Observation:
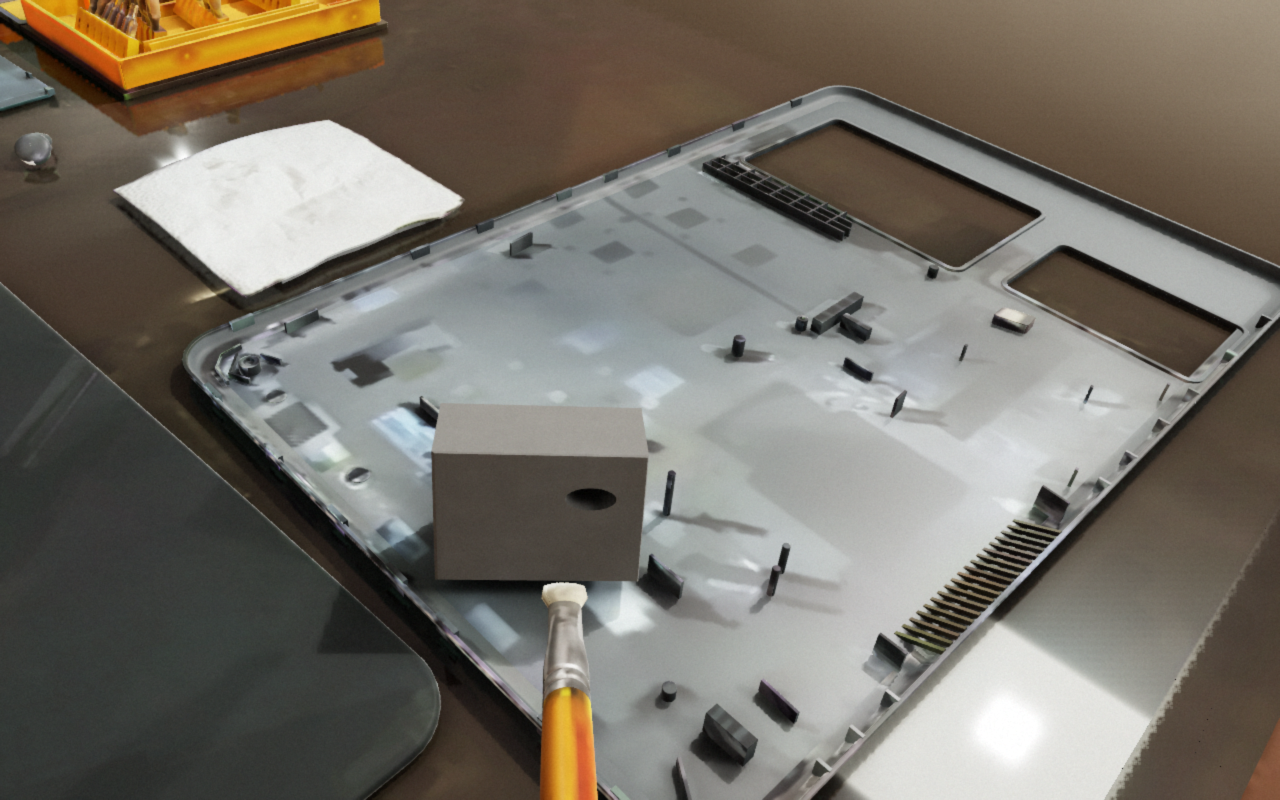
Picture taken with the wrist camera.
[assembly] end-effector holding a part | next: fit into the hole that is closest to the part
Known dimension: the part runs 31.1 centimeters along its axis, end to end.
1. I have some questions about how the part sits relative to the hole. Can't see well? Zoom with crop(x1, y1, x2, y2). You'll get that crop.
crop(410, 410, 730, 730)
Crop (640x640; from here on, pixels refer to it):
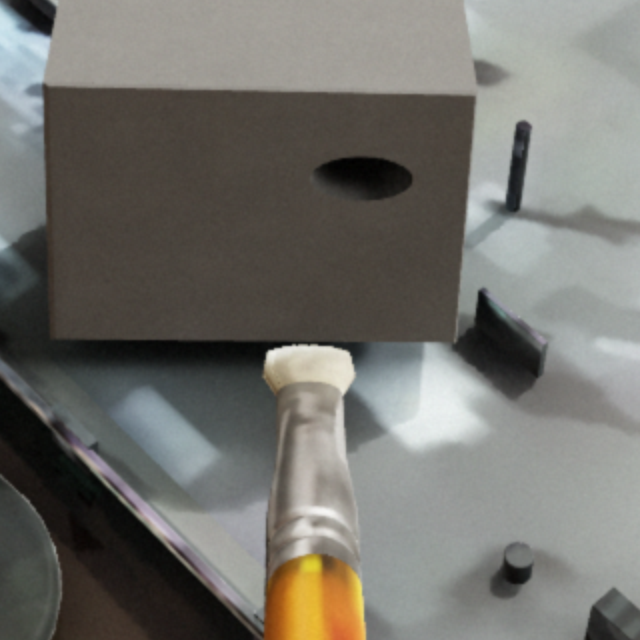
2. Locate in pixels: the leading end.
(308, 347)
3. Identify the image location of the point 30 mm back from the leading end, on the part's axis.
(311, 504)
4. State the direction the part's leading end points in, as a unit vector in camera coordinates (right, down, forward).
[-0.08, -0.34, 0.94]
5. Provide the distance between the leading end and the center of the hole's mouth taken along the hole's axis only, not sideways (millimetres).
40.3 mm
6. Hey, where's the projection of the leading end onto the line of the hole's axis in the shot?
(373, 380)
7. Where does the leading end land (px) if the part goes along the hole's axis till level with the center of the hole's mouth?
(305, 147)
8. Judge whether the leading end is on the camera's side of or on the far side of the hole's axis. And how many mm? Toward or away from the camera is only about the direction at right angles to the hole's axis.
camera's side, 5.1 mm
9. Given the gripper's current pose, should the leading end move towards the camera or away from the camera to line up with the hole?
away
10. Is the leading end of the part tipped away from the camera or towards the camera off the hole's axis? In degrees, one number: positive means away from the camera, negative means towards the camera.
8
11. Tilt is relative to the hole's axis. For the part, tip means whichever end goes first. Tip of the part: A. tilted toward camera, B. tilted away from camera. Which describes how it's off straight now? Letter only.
B
